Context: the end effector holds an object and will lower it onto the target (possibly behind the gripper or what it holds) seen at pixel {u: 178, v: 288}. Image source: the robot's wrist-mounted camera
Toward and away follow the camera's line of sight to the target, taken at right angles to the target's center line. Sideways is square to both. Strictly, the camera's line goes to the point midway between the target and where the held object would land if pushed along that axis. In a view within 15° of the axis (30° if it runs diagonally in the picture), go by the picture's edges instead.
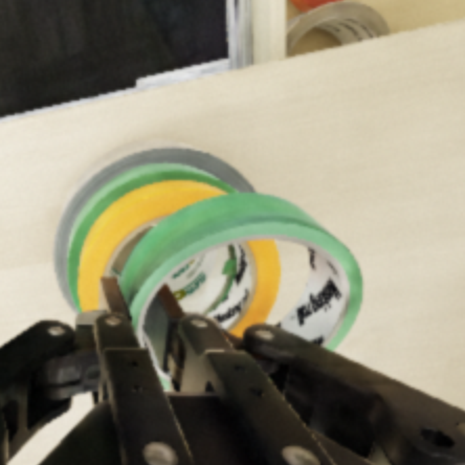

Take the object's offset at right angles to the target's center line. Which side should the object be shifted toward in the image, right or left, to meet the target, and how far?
Left, 17.3 mm
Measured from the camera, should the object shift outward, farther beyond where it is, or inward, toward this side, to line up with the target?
Outward
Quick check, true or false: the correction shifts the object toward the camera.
False
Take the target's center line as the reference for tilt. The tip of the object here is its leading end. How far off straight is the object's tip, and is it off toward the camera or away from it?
10.3°, toward the camera
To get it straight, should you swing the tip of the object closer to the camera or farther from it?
farther
